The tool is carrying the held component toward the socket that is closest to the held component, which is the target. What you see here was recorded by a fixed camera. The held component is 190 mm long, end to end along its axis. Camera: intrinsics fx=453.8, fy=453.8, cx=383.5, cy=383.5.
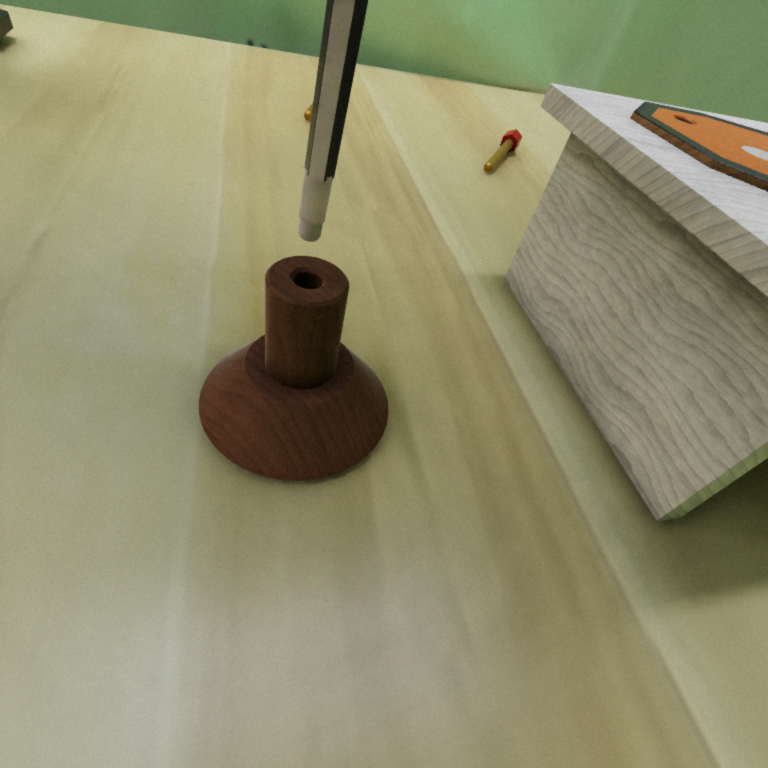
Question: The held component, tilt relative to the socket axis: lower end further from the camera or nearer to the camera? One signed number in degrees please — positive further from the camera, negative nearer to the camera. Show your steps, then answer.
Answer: If it were straight, the held component would be seen about 60° from end-on
It's seen about 53° from end-on
Its upper end leans 60 - 53 = 7° nearer to the camera, so its lower end points further from the camera
Answer: 7
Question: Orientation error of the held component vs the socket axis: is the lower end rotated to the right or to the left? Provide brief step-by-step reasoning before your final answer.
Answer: Lower end at x=308, y=235
50 mm back along its center line: x=341, y=38
If it were straight, that would be at x=325, y=26
The difference has a component of 16.4 px to the right
At about 4.85 px/mm, that's 16.4 / 4.85 = 3.4 mm
Its upper end leans asin(3.4 / 50) = 4° that way, so its lower end points to the left
Answer: left
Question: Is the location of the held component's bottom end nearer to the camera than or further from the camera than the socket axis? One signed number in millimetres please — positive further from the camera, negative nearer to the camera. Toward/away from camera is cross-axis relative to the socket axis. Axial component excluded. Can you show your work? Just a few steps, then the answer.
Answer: Lower end at x=308, y=235, socket at x=308, y=277
Gap along the axis ≈ 12.7 mm
Pushed straight in, it lands at x=306, y=272
Its miss has a component of 5.0 px further from the camera
Scale that way ≈ 1.87 px/mm
Offset = 5.0 / 1.87 = 2.7 mm
Answer: 2.7
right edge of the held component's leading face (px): x=320, y=238
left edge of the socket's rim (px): x=291, y=275
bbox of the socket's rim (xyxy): [291, 267, 324, 287]
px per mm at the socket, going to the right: 3.3
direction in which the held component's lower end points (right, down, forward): [-0.26, 0.57, 0.78]
